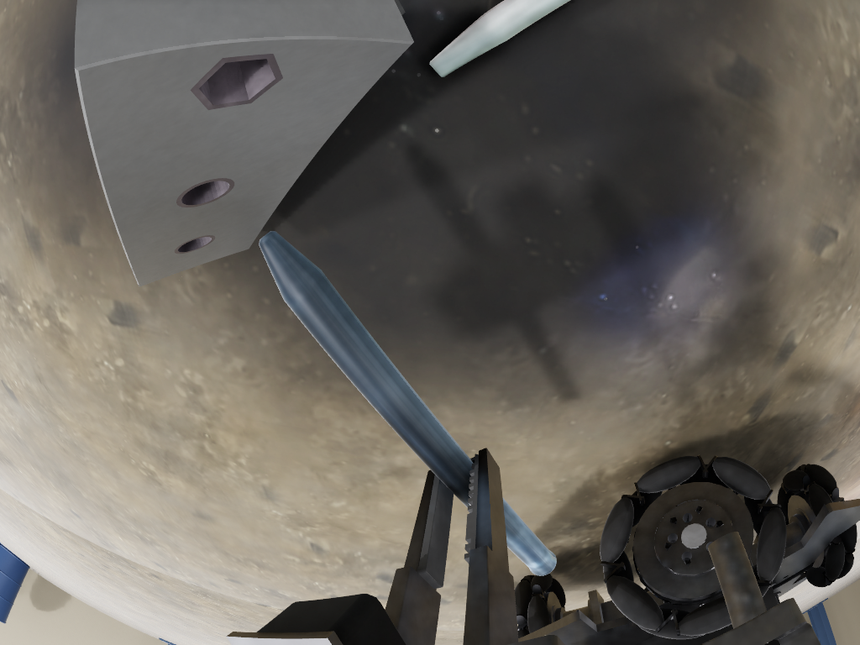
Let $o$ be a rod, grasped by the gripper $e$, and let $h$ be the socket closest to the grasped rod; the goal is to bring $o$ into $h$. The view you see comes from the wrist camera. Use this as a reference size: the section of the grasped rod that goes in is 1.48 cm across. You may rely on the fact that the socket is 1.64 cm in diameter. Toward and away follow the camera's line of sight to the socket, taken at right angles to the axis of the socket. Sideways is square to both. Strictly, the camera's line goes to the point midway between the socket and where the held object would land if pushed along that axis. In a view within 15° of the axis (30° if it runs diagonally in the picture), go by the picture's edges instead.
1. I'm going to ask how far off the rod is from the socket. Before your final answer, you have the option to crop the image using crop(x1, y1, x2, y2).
crop(70, 80, 450, 460)
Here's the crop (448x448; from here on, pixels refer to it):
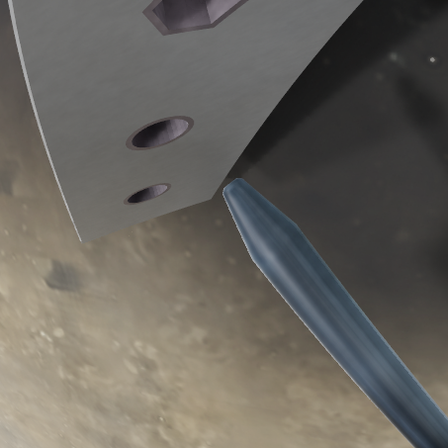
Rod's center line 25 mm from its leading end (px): (287, 258)
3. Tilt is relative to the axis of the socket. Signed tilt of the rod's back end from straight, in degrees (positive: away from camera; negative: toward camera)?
+10.4°
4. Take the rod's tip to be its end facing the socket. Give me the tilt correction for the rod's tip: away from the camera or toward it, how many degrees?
Away from the camera, 10.4°
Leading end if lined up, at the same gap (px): (181, 206)
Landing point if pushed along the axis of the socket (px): (207, 109)
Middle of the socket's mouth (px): (160, 133)
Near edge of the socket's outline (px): (155, 123)
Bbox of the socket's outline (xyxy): [131, 119, 188, 147]
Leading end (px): (230, 183)
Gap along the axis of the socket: 21.4 mm
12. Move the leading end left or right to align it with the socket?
Left
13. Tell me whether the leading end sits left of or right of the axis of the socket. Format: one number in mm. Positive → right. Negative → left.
14.1
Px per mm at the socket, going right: 3.6
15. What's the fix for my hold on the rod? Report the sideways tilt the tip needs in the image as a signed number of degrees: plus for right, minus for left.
18.3°
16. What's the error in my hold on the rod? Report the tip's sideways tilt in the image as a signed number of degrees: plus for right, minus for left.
-18.3°
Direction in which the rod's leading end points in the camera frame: [-0.53, -0.76, -0.38]
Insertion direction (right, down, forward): [-0.35, -0.93, -0.12]
